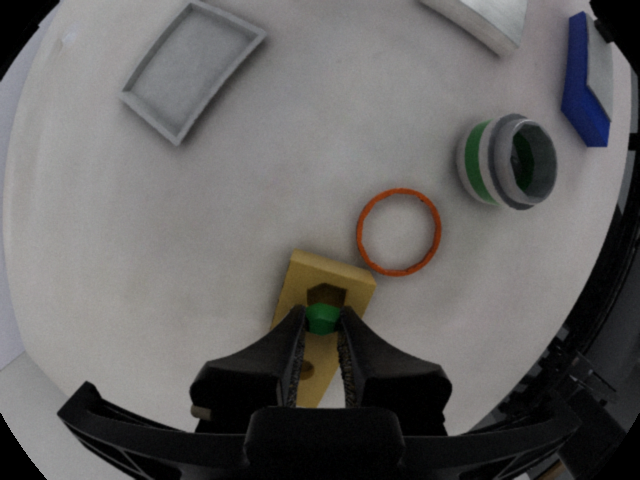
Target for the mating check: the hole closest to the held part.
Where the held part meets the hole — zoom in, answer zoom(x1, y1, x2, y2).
zoom(260, 260, 360, 360)
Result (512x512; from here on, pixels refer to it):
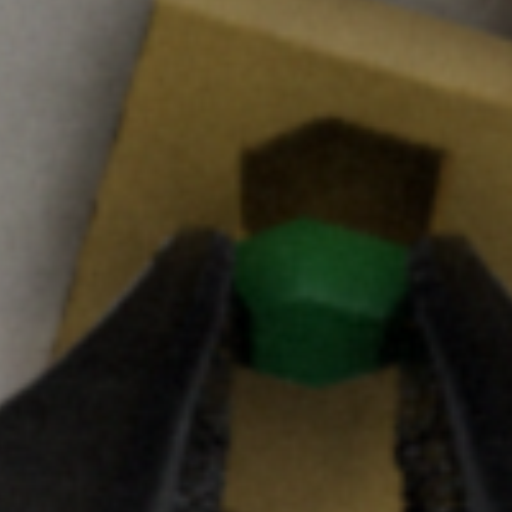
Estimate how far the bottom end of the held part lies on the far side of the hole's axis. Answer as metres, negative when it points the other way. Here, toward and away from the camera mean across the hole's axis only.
0.006
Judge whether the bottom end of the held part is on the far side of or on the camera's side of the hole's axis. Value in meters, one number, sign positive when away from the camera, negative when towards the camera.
0.006
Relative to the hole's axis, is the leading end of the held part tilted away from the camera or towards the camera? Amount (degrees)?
Away, 1.0°
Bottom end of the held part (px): (315, 276)
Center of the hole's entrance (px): (338, 210)
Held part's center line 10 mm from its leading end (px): (314, 327)
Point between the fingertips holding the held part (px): (318, 313)
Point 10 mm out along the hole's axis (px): (340, 259)
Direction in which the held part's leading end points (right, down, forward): [0.01, -0.22, 0.97]
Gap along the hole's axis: 0.004 m
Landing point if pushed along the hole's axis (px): (315, 258)
